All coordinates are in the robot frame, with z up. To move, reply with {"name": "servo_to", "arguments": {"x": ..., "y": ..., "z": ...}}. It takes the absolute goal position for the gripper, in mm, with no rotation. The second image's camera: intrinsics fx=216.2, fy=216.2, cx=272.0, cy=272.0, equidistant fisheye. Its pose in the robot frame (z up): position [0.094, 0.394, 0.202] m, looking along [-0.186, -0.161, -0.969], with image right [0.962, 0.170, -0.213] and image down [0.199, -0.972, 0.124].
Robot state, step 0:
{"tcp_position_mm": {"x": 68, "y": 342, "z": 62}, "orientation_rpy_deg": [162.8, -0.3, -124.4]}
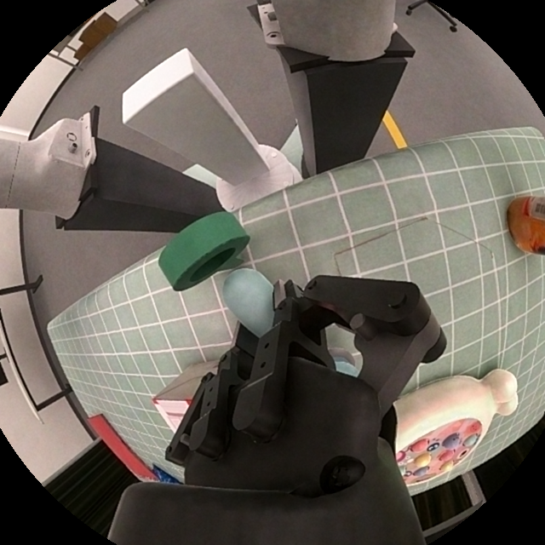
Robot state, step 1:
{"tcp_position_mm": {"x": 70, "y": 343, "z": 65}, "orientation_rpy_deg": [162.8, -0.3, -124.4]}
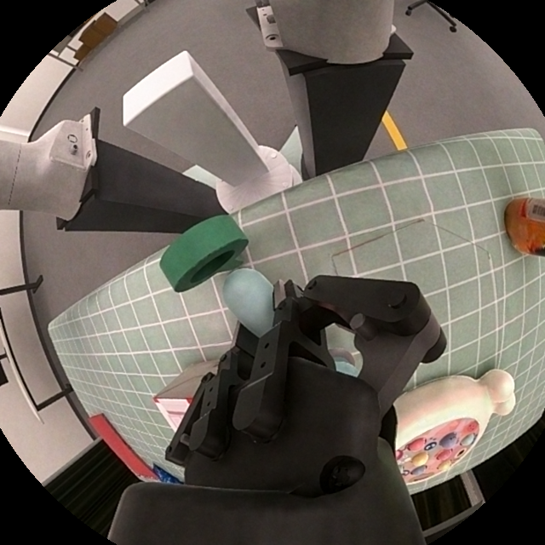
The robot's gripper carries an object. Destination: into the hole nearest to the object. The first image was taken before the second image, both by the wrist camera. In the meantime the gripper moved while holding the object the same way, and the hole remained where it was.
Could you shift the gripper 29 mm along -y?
{"name": "servo_to", "arguments": {"x": 70, "y": 314, "z": 65}}
